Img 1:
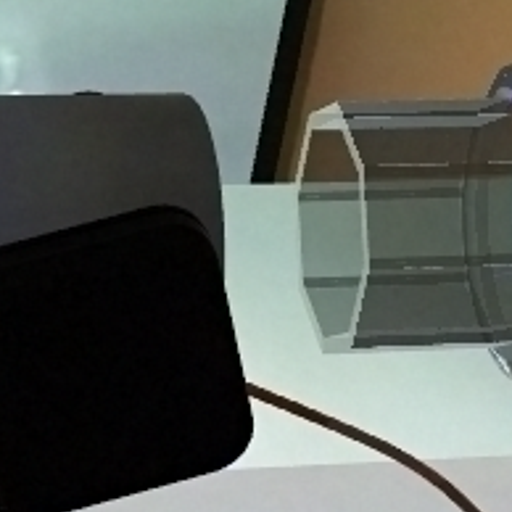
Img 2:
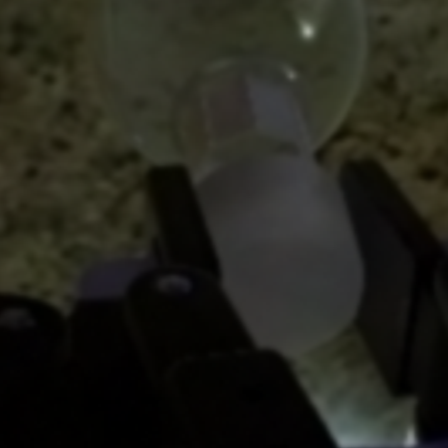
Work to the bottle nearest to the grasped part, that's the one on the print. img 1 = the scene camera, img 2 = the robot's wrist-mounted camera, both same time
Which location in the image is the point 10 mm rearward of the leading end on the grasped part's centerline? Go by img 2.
[271, 263]
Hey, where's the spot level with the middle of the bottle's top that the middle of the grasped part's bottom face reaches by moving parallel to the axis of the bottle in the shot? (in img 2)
[252, 171]
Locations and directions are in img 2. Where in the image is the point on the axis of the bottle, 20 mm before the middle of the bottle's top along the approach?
[271, 258]
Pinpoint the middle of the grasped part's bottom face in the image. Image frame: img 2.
[261, 220]
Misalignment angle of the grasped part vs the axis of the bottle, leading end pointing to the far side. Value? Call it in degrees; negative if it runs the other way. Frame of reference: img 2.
-1
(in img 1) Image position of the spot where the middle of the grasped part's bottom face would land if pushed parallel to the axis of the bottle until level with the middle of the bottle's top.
[330, 252]
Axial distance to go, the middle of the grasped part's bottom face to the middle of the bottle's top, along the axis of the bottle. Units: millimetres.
13 mm
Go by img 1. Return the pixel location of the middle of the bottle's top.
[329, 229]
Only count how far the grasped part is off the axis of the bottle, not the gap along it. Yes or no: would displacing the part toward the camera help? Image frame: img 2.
No
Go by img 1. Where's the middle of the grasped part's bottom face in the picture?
[186, 257]
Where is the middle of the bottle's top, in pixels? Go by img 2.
[255, 180]
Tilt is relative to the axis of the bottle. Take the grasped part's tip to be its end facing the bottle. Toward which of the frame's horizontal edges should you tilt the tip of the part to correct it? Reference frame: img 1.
Toward the top edge
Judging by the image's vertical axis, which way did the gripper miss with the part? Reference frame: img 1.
Down
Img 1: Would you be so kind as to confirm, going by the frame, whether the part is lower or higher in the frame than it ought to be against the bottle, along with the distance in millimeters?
Lower, 2 mm
